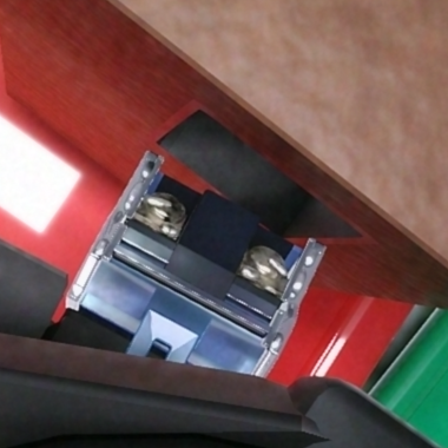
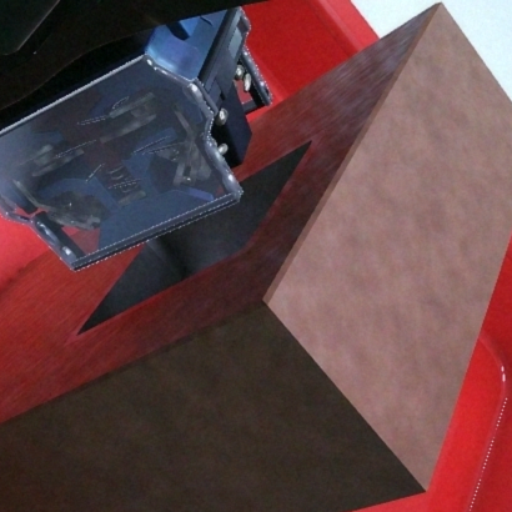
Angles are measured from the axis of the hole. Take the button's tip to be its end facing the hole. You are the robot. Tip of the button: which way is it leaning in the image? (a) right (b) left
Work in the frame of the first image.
b
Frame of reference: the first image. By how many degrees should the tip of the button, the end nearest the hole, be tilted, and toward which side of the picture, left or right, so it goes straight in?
8° to the right
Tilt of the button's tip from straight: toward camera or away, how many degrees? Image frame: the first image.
Away, 9°
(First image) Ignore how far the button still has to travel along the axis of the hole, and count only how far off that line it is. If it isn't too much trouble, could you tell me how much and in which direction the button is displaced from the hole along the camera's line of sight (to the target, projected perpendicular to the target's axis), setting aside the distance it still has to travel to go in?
4 mm toward the camera
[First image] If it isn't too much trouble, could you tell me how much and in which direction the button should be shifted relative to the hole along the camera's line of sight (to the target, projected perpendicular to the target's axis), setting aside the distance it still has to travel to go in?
4 mm away from the camera
